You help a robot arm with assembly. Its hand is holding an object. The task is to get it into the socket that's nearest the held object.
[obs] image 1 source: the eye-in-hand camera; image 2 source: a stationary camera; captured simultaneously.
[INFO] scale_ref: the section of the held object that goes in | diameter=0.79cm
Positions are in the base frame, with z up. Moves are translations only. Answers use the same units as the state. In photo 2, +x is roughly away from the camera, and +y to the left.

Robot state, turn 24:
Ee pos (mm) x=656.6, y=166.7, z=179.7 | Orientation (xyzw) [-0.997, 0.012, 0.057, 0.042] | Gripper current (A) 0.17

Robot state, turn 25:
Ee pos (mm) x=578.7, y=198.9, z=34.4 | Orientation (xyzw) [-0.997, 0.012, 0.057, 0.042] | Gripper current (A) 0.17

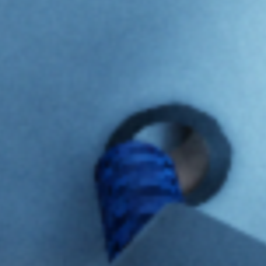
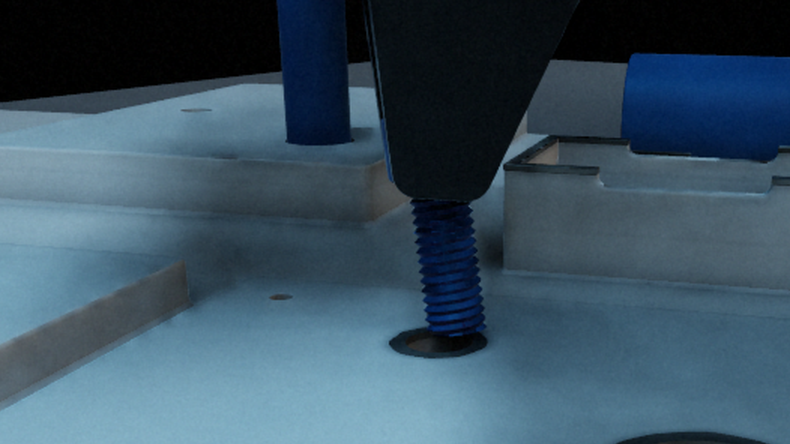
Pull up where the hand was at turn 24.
x=656.6, y=166.7, z=179.7
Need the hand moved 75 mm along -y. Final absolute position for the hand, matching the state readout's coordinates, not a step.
x=578.7, y=123.9, z=34.4
